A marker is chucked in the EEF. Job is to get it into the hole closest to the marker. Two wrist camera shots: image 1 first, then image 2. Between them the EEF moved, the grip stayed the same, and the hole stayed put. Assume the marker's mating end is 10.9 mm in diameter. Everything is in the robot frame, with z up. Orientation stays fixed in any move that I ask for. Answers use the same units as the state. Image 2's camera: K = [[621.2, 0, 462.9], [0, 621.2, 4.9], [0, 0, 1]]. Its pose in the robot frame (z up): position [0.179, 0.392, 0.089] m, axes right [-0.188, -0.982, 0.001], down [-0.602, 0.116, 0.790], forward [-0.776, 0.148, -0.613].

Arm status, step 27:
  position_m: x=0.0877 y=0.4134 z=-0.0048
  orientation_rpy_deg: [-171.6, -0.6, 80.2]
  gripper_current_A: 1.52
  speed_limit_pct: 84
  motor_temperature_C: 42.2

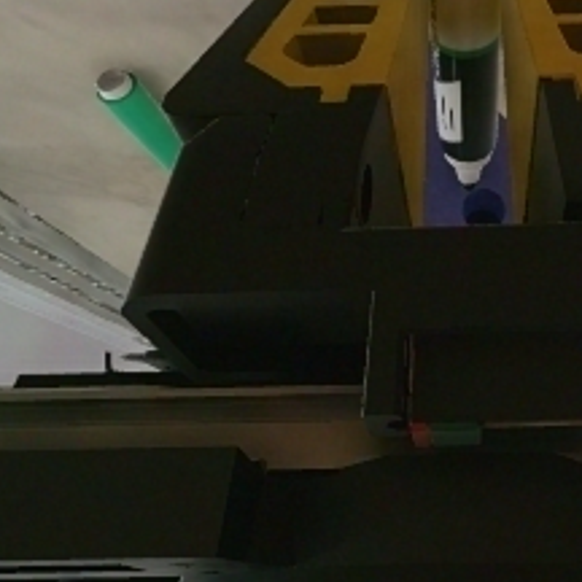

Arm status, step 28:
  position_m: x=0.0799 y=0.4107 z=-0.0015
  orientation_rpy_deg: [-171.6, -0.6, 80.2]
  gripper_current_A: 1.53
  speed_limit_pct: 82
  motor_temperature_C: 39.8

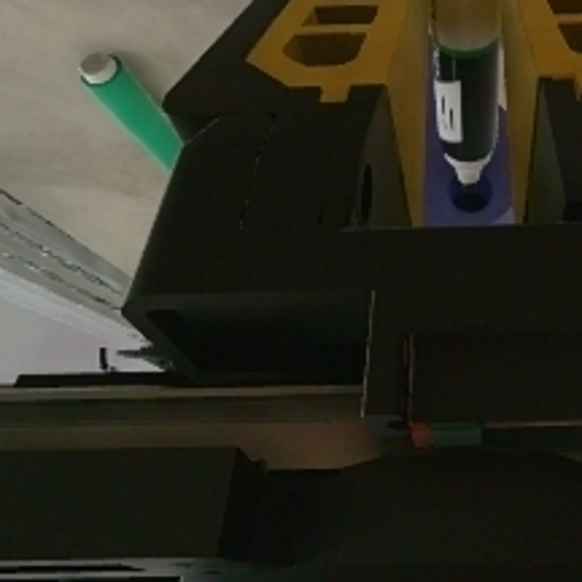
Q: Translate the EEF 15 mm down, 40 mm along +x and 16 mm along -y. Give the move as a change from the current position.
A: x=0.0400 y=-0.0160 z=-0.0150
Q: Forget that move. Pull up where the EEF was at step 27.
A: x=0.0877 y=0.4134 z=-0.0048
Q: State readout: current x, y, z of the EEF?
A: x=0.0799 y=0.4107 z=-0.0015
